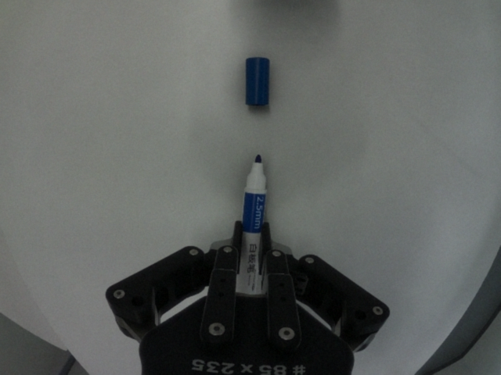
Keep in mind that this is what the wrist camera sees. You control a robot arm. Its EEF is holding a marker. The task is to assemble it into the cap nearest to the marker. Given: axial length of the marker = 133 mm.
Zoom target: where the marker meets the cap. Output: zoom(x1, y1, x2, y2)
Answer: zoom(180, 80, 310, 210)
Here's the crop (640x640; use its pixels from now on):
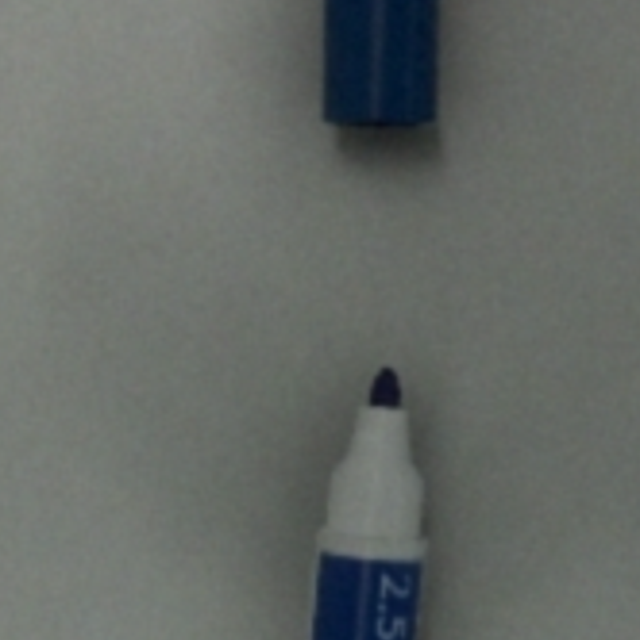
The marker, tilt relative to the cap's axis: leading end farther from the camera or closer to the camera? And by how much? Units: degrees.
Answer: Farther, 14°
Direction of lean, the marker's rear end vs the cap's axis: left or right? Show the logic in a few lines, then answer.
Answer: Leading end at (388, 367)
30 mm back along its center line: (368, 574)
If it were straight, that would be at (383, 564)
The difference has a component of 14.2 px left
At about 6.82 px/mm, that's 14.2 / 6.82 = 2.1 mm
Its rear end leans asin(2.1 / 30) = 4° that way, so its leading end points right
Final answer: Left
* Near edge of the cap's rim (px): (379, 122)
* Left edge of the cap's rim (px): (329, 124)
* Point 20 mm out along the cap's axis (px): (377, 265)
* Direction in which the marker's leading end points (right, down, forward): [0.09, -0.99, -0.07]
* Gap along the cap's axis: 34.6 mm
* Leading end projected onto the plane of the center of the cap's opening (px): (392, 125)
